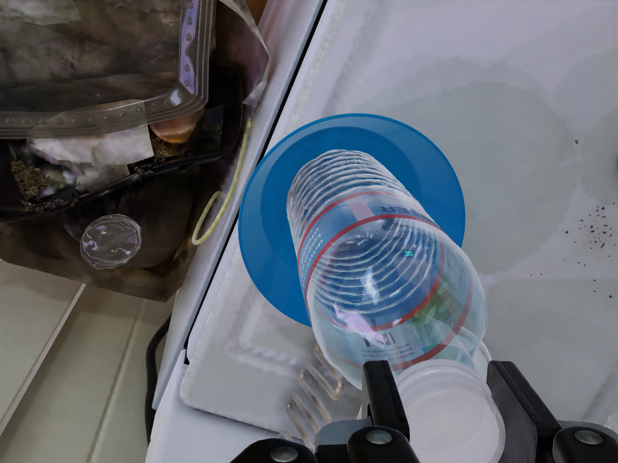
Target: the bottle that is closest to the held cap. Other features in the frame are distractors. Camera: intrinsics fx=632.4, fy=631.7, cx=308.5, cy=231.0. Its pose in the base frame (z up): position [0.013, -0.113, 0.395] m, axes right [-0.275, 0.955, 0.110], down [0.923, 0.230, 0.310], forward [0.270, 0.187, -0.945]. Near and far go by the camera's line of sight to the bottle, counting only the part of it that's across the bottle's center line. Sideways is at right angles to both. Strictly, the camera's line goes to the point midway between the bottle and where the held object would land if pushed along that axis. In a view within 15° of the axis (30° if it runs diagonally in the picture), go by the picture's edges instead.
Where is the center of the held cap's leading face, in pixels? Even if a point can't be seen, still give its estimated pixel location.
[437, 410]

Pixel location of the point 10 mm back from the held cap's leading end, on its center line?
[445, 430]

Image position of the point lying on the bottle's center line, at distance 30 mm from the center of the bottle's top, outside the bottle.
[474, 447]

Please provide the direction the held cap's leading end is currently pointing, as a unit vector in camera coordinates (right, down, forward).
[0.01, -0.21, 0.98]

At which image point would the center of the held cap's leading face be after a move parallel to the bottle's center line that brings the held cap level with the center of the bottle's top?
[417, 371]

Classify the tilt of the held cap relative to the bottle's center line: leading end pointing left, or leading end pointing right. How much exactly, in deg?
3.3° right

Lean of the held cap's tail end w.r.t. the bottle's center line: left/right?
Left

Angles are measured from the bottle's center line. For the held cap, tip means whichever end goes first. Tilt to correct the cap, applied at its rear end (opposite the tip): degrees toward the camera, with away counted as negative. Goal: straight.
-8.6°

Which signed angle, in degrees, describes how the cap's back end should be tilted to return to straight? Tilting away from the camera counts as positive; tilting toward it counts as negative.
+8.6°

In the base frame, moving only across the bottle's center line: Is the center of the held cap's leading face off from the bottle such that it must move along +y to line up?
Yes

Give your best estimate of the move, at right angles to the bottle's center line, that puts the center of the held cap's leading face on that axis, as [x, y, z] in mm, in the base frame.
[2.2, 6.9, 0.0]

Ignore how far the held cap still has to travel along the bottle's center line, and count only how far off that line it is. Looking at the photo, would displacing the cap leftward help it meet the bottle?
No

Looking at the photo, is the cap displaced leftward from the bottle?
Yes

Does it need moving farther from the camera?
Yes.

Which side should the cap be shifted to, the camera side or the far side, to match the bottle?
The far side, 6.4 mm.

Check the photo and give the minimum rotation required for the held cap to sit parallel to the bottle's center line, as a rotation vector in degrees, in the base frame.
[-8, 4, 0]
